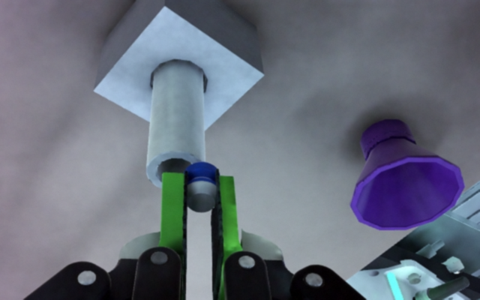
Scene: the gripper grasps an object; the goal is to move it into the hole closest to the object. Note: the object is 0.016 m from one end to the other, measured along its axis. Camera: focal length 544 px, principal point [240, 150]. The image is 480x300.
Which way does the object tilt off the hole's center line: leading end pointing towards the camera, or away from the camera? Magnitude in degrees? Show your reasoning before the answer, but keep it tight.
If it were straight, the object would be seen about 47° from end-on
It's seen about 42° from end-on
Its tail end leans 47 - 42 = 5° towards the camera, so its leading end points away from the camera
Answer: 5° away
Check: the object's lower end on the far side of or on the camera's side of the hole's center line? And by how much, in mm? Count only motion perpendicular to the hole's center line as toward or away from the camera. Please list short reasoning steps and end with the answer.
Leading end at [201, 171], hole at [176, 172]
Gap along the axis ≈ 4.5 mm
Pushed straight in, it lands at [201, 162]
Its miss has a component of 10.2 px towards the camera
Scale that way ≈ 1.87 px/mm
Offset = 10.2 / 1.87 = 5.5 mm
Answer: 5.5 mm to the camera's side
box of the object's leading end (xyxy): [185, 159, 217, 182]
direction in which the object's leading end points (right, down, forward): [-0.05, -0.64, 0.76]
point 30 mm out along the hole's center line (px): [174, 238]
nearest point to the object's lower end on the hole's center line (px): [175, 181]
